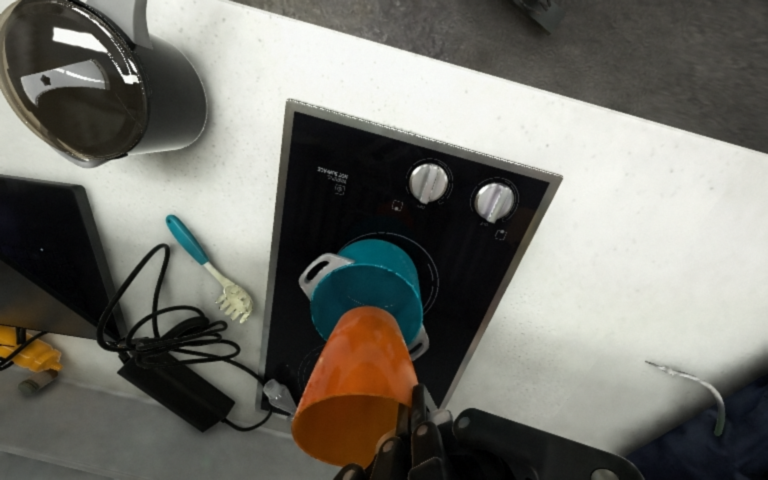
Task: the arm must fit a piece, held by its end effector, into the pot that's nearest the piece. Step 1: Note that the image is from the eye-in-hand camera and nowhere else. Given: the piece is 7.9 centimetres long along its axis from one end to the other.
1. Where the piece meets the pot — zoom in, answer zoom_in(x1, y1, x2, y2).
zoom_in(180, 110, 550, 480)
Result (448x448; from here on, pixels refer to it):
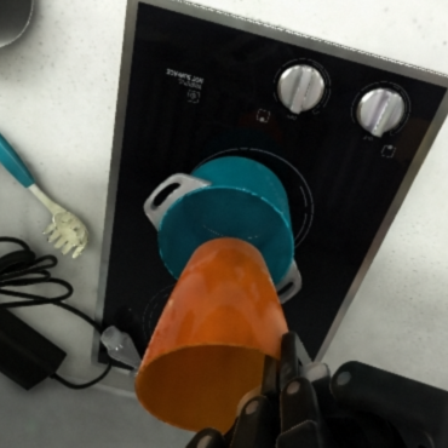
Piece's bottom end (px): [227, 265]
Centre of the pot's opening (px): [224, 247]
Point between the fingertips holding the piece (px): [290, 354]
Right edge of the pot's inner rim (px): [290, 261]
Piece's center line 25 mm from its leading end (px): [225, 296]
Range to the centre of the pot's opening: 27.7 cm
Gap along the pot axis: 42.0 mm
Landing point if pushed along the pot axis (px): [234, 229]
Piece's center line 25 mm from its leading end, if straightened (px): [222, 292]

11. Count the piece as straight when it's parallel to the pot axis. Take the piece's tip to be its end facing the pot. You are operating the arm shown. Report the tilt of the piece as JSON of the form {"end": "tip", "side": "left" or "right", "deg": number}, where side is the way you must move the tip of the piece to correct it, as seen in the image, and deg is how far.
{"end": "tip", "side": "right", "deg": 6}

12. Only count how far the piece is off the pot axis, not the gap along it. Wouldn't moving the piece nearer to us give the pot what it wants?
No

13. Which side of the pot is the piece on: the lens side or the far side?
the lens side

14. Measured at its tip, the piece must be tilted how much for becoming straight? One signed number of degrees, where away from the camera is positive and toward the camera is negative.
+6°

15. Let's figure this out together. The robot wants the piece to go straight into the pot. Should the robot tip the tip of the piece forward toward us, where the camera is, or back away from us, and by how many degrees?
Back away from us, 6 degrees.

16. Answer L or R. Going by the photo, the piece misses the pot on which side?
R
